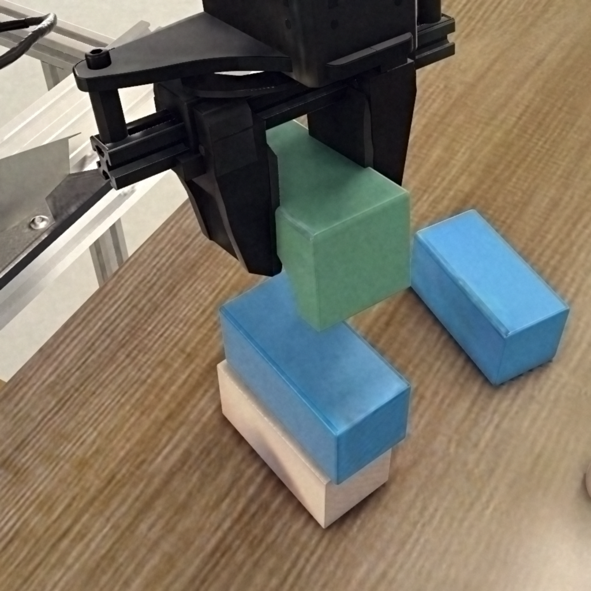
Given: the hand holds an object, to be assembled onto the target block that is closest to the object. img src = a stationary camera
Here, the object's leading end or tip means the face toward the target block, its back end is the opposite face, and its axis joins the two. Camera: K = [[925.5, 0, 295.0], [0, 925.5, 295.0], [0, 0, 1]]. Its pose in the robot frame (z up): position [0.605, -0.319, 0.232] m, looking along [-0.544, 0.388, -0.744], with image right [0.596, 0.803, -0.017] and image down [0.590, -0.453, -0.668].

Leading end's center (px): (302, 257)
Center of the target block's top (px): (311, 343)
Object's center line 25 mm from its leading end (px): (293, 182)
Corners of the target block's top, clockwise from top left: (215, 305), (290, 264), (415, 385), (336, 436)
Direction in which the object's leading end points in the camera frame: [0.10, 0.78, 0.62]
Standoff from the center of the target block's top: 34.2 mm
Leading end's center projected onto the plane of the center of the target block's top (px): (303, 334)
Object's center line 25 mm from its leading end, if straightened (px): (300, 191)

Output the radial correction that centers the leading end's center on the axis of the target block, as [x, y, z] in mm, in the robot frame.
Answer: [4.5, -0.3, 0.0]

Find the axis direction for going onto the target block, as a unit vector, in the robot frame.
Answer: [0.00, 0.00, -1.00]

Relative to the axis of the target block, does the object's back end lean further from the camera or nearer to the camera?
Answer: Further

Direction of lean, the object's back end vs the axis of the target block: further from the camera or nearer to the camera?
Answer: Further

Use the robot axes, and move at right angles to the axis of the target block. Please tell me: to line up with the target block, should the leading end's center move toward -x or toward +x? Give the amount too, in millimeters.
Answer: +x, 4.5 mm

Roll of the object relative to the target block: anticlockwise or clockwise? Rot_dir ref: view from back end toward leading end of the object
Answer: Clockwise

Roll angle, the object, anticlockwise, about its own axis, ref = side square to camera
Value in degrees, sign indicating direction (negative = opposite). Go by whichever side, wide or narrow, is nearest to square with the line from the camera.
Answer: 29.6

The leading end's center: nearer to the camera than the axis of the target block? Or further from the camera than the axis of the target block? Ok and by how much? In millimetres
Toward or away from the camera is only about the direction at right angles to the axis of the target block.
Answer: Further, 3.8 mm

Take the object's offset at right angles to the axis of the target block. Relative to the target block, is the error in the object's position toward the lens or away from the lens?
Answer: Away from the lens

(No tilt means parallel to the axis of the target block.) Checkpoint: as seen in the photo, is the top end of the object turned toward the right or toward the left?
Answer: left

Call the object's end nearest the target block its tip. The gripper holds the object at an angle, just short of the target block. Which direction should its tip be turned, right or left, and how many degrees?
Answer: Left, 4.8 degrees
